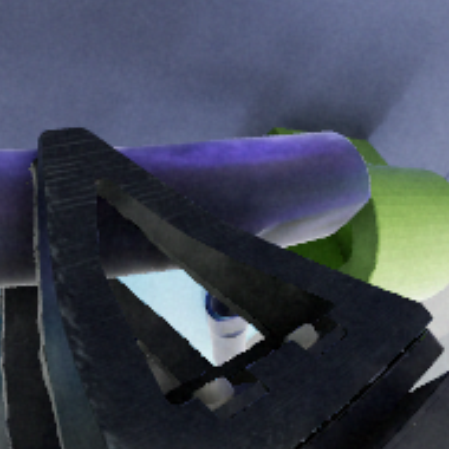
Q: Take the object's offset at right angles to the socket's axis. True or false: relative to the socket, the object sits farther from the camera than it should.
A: False
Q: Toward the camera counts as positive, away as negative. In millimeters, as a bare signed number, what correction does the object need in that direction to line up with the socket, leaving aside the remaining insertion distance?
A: -10.5
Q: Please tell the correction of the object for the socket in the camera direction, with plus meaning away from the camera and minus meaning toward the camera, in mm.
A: +10.5 mm
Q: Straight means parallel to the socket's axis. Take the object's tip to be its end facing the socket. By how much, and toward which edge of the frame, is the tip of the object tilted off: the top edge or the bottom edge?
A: 9.6° toward the top edge
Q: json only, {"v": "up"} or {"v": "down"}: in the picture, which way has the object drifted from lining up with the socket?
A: {"v": "up"}
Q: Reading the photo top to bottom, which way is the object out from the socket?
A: Toward the top
